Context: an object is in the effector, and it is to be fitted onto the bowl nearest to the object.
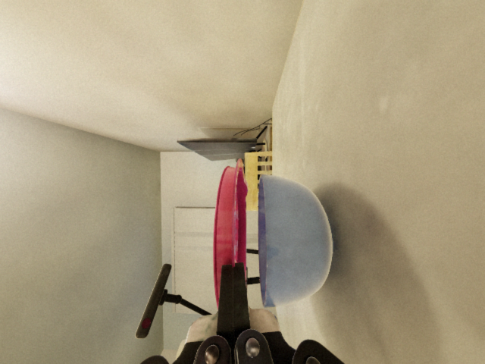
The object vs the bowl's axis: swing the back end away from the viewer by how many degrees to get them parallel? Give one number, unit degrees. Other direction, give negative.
-1

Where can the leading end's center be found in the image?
(248, 231)

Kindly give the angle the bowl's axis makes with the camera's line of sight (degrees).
87°

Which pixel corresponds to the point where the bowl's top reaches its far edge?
(258, 231)

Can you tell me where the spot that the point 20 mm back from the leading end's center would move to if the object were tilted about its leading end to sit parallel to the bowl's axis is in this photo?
(231, 231)

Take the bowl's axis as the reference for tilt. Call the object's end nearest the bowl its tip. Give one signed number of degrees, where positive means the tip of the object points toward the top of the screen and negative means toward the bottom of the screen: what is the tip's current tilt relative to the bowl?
2

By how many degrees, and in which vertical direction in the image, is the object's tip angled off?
2° up

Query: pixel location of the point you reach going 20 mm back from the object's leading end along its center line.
(231, 231)

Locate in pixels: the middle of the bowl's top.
(260, 231)

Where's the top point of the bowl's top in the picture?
(259, 177)

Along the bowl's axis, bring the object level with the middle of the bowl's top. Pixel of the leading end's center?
(261, 232)
